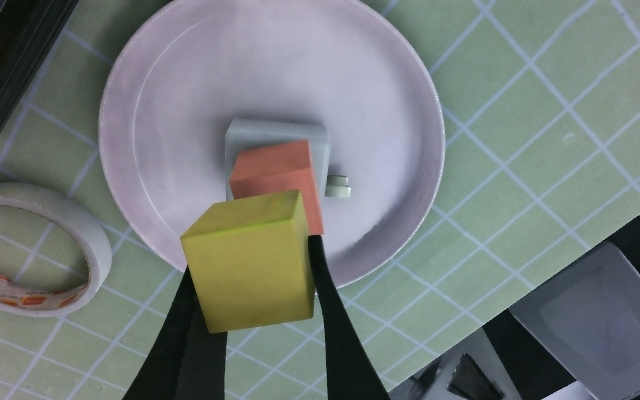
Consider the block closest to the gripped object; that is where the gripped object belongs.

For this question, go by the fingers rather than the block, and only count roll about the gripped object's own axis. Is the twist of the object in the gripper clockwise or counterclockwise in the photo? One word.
counterclockwise
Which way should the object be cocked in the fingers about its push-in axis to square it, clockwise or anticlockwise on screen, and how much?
clockwise, 2.9°
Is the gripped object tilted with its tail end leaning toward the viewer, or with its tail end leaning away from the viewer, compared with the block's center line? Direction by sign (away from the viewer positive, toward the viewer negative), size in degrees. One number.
-12.2
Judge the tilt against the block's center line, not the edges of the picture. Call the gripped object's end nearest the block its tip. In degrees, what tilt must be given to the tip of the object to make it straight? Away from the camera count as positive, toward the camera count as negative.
-12.2°
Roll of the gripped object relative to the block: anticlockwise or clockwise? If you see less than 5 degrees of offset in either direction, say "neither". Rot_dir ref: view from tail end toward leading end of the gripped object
neither
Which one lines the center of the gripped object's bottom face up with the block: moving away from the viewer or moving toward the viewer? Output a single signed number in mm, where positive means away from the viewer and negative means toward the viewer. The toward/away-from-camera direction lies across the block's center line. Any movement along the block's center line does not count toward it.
0.0
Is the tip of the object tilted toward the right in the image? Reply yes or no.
yes
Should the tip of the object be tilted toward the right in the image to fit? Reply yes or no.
no
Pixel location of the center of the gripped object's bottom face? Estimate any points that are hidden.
(266,236)
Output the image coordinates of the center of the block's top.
(278,209)
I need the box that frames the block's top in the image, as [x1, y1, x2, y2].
[227, 166, 324, 248]
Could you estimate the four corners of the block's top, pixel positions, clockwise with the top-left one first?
(227,181), (310,166), (324,235), (249,248)
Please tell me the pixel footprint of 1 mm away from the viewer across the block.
2.0
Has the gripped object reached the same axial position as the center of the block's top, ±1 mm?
no
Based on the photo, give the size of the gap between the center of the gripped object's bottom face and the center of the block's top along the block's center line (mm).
21.6 mm
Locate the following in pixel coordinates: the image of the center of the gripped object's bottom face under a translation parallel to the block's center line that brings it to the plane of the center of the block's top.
(269,208)
